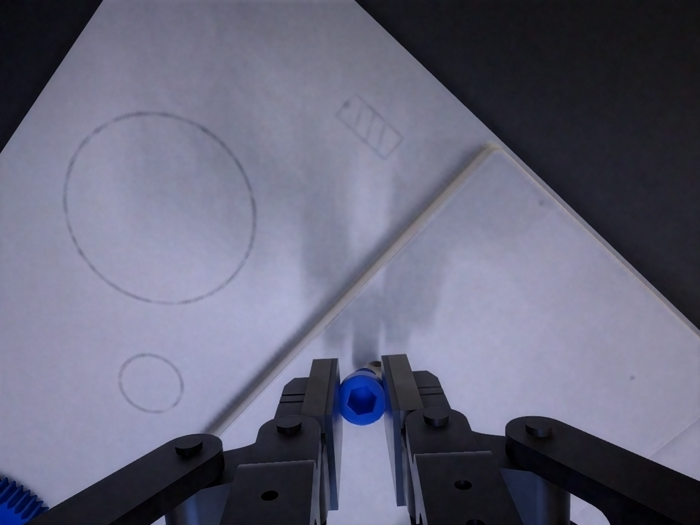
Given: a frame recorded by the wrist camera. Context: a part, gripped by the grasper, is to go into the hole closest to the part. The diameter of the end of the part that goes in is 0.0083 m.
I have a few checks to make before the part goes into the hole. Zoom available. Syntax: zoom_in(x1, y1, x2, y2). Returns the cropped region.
zoom_in(280, 320, 430, 470)
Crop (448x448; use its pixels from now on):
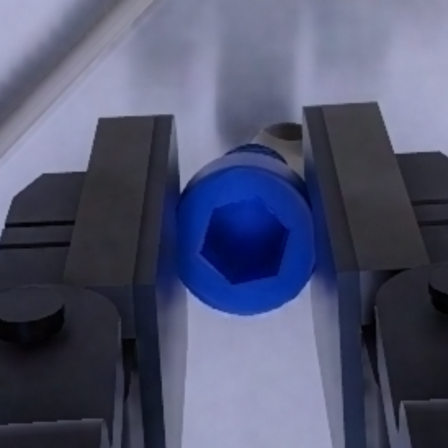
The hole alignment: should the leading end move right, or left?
Right
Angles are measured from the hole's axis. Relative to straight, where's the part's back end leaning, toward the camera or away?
It's leaning toward the camera.
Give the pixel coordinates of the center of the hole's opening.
(289, 163)
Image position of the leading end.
(252, 183)
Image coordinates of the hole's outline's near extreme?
(291, 124)
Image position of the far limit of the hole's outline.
(286, 201)
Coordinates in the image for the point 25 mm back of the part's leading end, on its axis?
(244, 235)
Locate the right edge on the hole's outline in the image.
(332, 166)
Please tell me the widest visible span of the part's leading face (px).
83 px
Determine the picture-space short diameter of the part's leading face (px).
80 px
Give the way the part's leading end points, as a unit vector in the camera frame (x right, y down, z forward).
[0.05, 0.03, 1.00]
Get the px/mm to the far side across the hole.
8.6
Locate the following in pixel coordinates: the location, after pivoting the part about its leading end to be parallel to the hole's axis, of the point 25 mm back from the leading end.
(241, 320)
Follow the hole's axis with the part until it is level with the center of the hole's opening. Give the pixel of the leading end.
(254, 158)
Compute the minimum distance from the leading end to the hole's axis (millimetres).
3.6 mm
